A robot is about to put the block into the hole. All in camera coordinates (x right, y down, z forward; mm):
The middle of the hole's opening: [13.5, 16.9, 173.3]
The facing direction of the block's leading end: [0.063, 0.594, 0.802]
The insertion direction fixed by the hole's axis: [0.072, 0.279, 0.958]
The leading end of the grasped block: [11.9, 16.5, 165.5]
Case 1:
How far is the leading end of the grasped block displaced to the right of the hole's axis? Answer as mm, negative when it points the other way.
-1.1

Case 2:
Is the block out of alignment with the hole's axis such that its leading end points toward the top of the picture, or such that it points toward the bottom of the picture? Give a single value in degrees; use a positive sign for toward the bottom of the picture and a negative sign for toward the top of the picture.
20

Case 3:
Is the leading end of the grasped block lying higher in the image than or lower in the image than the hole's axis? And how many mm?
1.8 mm lower
